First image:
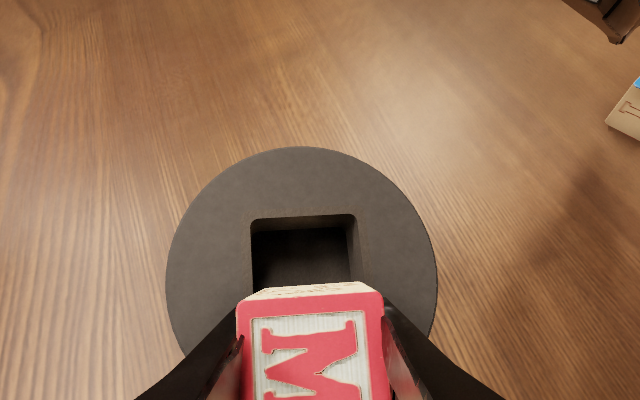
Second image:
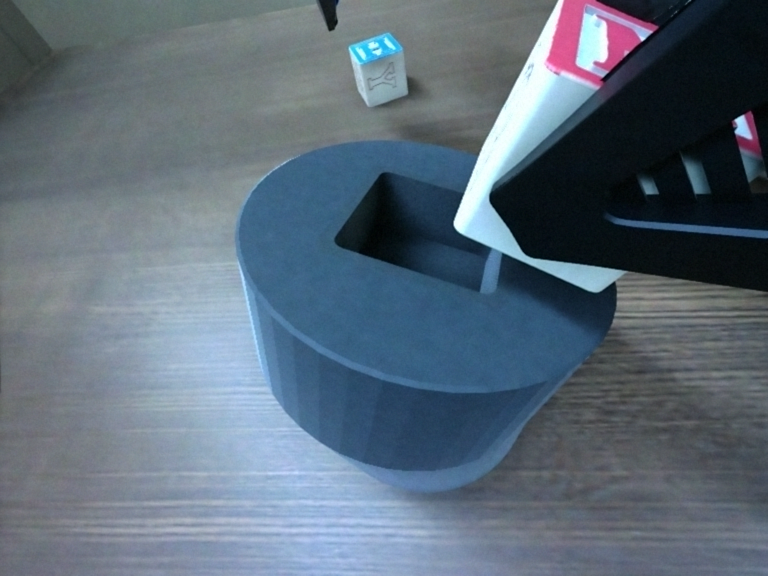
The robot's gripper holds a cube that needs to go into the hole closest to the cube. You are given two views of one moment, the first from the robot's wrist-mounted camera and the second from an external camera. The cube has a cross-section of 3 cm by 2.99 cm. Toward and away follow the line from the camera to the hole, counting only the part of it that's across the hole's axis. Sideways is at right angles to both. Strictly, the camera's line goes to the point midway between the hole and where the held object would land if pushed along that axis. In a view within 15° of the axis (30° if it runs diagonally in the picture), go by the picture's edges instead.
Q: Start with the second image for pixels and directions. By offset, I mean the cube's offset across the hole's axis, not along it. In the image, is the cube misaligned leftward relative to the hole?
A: No
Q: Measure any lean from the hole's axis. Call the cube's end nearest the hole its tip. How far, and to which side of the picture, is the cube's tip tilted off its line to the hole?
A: 9° to the left
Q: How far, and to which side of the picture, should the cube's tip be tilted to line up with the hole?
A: 9° to the right
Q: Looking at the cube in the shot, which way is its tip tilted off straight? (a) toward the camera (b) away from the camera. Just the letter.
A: b
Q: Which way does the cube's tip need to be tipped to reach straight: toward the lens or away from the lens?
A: Toward the lens, by 9°.
